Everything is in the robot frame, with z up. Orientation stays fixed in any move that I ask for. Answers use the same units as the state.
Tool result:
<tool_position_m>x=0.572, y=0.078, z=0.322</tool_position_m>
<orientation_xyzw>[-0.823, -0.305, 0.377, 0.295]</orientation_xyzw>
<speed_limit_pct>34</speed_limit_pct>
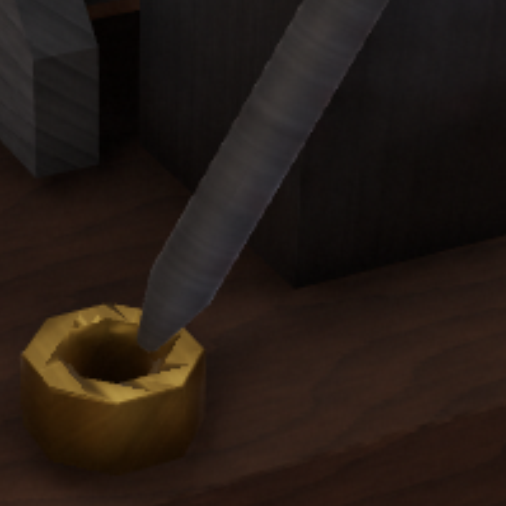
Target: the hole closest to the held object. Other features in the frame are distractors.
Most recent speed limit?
34%
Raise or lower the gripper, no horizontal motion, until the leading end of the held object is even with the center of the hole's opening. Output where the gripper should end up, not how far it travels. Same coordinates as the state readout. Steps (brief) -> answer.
Now at x=0.572, y=0.078, z=0.322
Move by x=0.000, y=0.000, z=-0.003
x: 0.572 + 0.000 = 0.572
y: 0.078 + 0.000 = 0.078
z: 0.322 - 0.003 = 0.319
=> x=0.572, y=0.078, z=0.319
